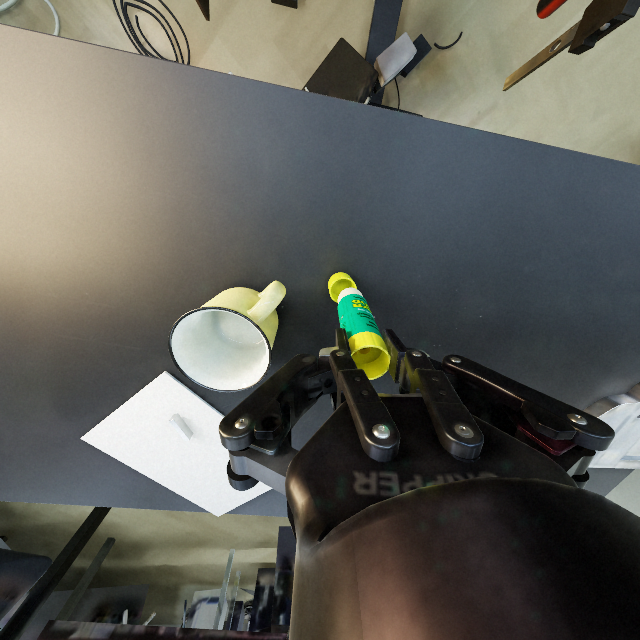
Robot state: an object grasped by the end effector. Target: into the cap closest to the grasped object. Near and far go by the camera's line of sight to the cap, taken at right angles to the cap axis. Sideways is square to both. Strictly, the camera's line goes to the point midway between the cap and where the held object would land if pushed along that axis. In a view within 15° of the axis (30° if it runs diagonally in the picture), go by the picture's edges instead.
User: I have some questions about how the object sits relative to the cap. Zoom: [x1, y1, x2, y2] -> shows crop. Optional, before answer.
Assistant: [310, 250, 420, 360]
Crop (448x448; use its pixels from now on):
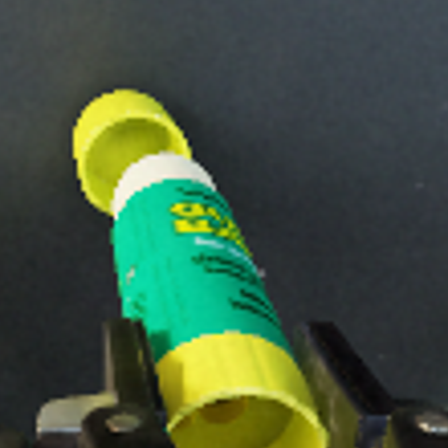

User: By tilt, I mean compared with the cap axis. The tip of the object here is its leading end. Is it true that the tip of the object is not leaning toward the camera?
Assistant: No

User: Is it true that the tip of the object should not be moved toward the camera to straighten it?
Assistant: Yes

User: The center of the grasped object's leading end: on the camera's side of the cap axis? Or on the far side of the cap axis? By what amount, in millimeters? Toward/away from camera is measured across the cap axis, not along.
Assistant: far side, 7.3 mm

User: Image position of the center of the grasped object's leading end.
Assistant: (162,196)

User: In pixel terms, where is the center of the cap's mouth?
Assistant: (134,166)

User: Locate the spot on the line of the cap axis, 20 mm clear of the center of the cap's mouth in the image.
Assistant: (144,189)

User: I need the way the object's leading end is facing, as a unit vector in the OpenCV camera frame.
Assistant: [0.00, -0.48, 0.88]

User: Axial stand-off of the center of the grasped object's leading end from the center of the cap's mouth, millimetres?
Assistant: Hard to tell from this far: roughly 0 to 21 mm. A closer look would help.

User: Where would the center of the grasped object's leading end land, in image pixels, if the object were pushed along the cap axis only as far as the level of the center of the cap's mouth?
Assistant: (156,184)
